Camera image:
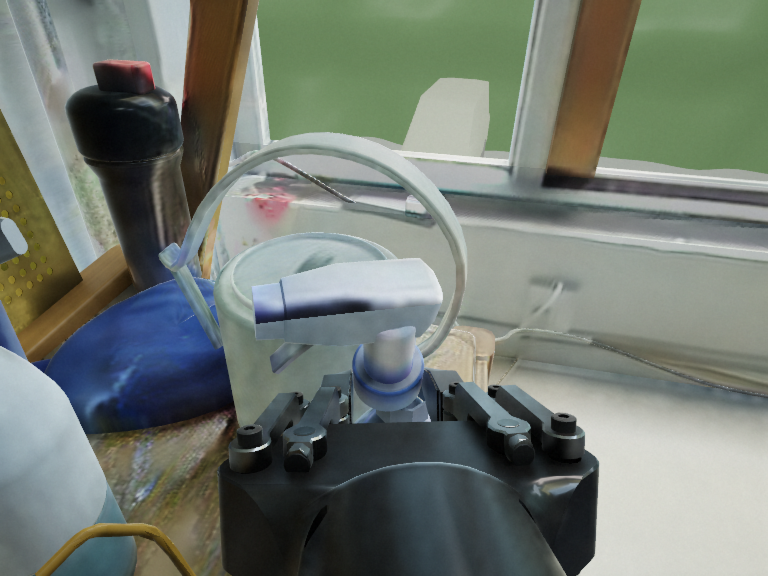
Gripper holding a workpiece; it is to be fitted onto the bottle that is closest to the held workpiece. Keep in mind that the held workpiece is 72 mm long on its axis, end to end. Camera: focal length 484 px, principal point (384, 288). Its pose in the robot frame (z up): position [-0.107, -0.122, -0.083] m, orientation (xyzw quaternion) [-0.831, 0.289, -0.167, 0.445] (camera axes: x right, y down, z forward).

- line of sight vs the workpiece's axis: 28.7°
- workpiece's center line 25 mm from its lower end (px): (388, 351)
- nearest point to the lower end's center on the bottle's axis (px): (404, 380)
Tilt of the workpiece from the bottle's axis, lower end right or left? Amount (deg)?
1.0° left
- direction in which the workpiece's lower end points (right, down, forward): [-0.02, 0.63, 0.77]
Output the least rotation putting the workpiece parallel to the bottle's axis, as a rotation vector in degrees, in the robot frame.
[-14, 11, 0]
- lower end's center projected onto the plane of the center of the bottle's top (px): (387, 389)
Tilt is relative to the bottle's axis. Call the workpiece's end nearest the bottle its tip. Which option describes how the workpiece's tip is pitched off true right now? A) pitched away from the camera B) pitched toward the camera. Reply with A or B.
A
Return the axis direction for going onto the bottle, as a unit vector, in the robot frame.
[0.00, 0.00, -1.00]
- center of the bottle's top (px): (403, 390)
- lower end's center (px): (387, 379)
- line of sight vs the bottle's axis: 44.9°
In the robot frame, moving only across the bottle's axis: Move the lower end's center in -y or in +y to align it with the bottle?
-y
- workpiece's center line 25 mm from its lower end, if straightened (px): (388, 338)
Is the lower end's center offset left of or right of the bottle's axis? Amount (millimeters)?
8.0 mm left
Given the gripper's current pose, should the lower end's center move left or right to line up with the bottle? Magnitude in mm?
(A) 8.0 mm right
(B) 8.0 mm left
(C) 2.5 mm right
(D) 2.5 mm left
A
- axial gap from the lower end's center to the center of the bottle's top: 6.7 mm
